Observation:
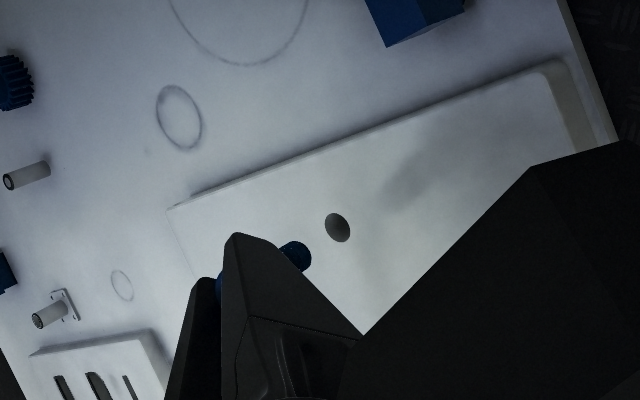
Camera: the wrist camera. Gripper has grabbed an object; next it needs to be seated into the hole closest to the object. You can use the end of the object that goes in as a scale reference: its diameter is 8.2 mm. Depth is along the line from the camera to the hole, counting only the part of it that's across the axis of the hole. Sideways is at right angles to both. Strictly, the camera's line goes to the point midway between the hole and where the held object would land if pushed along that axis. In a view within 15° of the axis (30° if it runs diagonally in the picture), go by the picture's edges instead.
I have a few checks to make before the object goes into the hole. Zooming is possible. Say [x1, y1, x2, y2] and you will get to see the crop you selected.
[220, 140, 420, 340]
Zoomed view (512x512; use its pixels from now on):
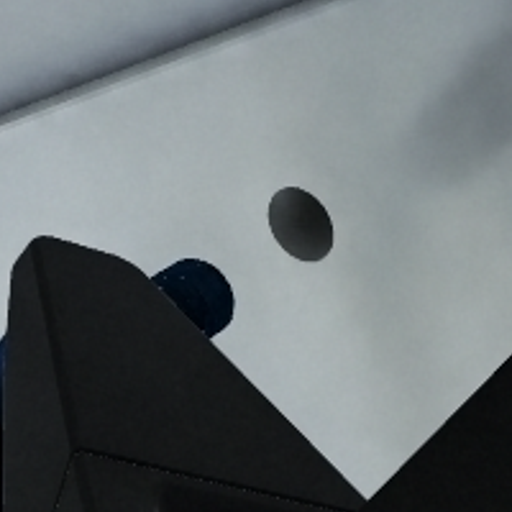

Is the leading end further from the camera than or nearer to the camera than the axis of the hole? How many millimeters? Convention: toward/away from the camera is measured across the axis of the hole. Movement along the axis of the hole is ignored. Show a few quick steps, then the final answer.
Leading end at (198, 296), hole at (299, 225)
Gap along the axis ≈ 27.7 mm
Pushed straight in, it lands at (355, 193)
Its miss has a component of 63.6 px nearer to the camera
Scale that way ≈ 6.51 px/mm
Offset = 63.6 / 6.51 = 9.8 mm
Answer: Nearer, 9.8 mm

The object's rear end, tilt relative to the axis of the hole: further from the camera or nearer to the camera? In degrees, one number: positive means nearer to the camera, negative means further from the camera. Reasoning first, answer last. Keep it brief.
Leading end at (198, 296)
10 mm back along its center line: (148, 328)
If it were straight, that would be at (132, 339)
The difference has a component of 16.7 px nearer to the camera
At about 6.77 px/mm, that's 16.7 / 6.77 = 2.5 mm
Its rear end leans asin(2.5 / 10) = 14° that way, so its leading end points further from the camera
Answer: 14

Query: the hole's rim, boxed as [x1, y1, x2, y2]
[268, 188, 332, 261]

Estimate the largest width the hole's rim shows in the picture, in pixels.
79 px

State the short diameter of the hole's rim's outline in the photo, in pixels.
57 px

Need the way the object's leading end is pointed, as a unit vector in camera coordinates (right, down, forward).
[0.44, -0.23, 0.87]

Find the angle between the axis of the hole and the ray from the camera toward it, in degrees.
44 degrees
